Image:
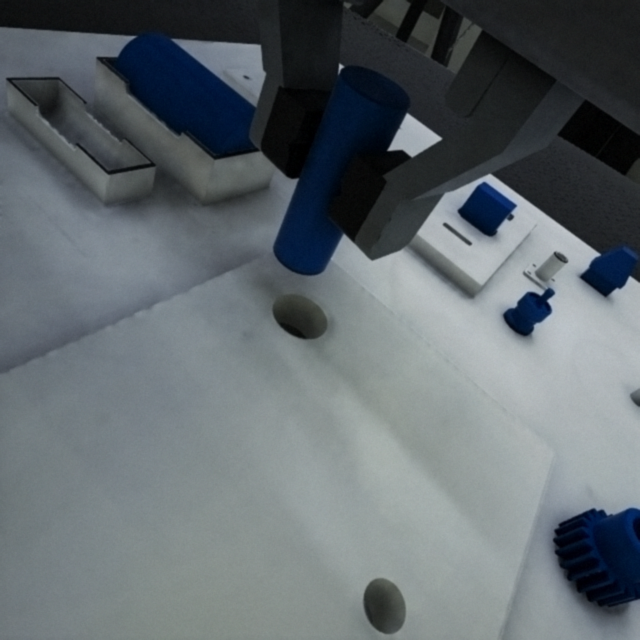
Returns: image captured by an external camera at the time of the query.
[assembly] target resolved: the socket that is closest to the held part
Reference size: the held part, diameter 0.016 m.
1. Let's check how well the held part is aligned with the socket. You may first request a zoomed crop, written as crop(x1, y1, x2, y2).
crop(180, 80, 530, 430)
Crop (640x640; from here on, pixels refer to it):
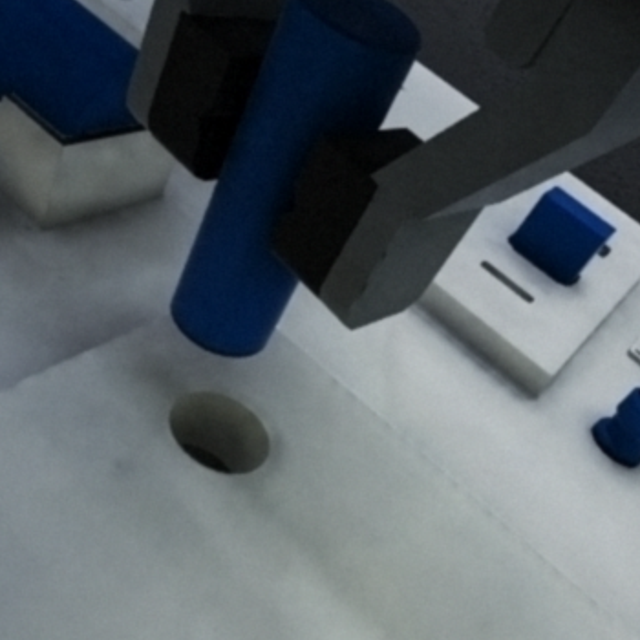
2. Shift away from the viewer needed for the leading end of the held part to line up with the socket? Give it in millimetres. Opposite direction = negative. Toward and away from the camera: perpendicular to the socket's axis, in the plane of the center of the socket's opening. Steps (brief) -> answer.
Lower end at [219, 321], socket at [220, 430]
Gap along the axis ≈ 13.0 mm
Pushed straight in, it lands at [191, 380]
Its miss has a component of 31.2 px away from the viewer
Scale that way ≈ 4.08 px/mm
Offset = 31.2 / 4.08 = 7.6 mm
So: -7.6
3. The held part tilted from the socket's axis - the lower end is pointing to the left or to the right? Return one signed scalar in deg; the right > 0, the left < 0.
1
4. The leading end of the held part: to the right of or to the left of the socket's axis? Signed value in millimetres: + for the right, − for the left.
-8.0
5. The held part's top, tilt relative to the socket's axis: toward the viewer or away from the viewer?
toward
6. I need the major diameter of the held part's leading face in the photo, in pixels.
105
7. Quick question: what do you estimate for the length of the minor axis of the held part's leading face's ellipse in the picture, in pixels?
66
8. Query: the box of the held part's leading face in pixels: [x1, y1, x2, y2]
[169, 285, 268, 360]
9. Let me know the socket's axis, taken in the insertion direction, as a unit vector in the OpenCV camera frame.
[-0.39, 0.64, 0.66]
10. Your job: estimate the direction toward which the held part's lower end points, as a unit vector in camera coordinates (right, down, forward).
[-0.35, 0.61, 0.71]
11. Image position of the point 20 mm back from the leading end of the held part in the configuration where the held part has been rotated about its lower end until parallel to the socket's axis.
[272, 214]
